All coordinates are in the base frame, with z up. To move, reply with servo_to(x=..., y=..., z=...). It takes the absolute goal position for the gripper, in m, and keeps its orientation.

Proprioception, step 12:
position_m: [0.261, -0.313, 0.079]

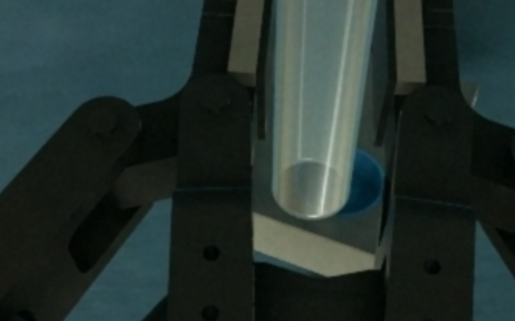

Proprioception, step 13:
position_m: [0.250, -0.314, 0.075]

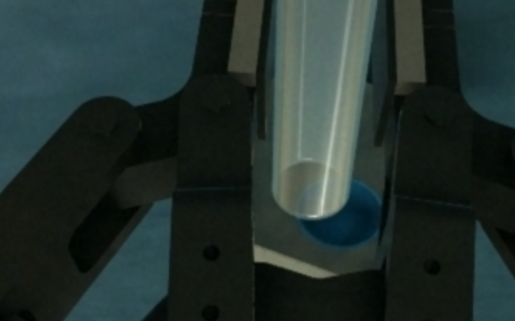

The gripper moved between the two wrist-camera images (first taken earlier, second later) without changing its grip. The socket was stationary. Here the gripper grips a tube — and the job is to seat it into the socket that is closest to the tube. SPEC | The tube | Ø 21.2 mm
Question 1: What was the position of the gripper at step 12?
[0.261, -0.313, 0.079]
